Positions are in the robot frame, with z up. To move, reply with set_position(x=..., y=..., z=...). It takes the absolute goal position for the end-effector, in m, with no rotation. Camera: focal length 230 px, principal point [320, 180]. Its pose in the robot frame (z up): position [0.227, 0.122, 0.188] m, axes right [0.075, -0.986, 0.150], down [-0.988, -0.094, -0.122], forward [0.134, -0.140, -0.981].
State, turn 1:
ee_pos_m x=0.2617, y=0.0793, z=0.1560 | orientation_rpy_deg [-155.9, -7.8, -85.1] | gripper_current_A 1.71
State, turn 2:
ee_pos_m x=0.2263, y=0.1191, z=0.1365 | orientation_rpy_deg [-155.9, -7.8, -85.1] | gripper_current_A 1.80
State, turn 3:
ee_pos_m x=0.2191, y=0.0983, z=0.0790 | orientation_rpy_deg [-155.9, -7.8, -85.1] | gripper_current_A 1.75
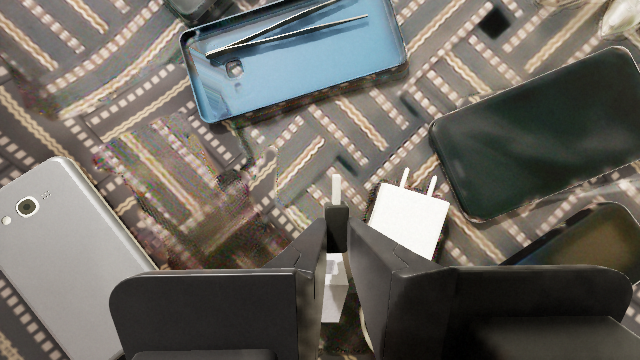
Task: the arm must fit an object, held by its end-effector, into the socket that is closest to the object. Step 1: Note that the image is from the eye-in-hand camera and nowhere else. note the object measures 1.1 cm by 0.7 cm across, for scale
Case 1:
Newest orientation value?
[-155.9, -7.8, -85.1]

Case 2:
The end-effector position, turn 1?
x=0.2617, y=0.0793, z=0.1560

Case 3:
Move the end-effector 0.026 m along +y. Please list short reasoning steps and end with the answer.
Now at x=0.2191, y=0.0983, z=0.0790
Move by x=0.0000, y=0.0260, z=0.0000
x: 0.2191 + 0.0000 = 0.2191
y: 0.0983 + 0.0260 = 0.1243
z: 0.0790 + 0.0000 = 0.0790
So: set_position(x=0.2191, y=0.1243, z=0.0790)
